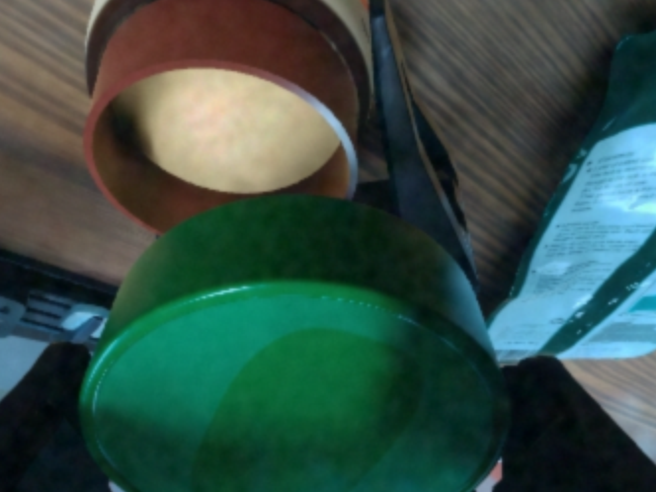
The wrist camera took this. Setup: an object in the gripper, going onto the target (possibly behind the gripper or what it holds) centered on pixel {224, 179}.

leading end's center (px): (295, 360)
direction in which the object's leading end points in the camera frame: [0.02, -0.69, 0.73]

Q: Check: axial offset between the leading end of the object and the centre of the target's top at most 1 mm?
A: no
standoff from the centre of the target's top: 43 mm
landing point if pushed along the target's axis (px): (300, 180)

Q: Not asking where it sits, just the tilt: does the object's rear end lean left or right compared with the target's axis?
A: left

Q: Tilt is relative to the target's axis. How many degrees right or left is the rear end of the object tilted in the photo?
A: 2° left.

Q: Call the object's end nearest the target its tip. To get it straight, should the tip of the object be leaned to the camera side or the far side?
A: Lean it 24° to the camera side.

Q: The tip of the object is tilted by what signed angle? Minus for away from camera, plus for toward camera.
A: -24°
